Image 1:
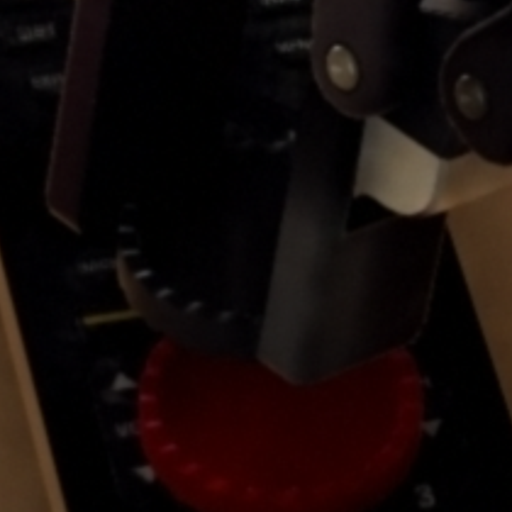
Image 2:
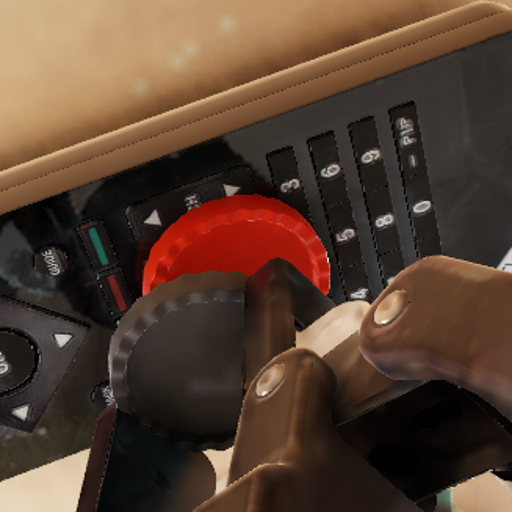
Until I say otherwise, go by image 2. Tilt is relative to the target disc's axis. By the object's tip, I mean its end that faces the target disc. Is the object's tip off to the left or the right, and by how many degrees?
The right, 7°

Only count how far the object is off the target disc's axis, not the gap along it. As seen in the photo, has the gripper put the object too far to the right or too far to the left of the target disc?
It has put it too far to the left.
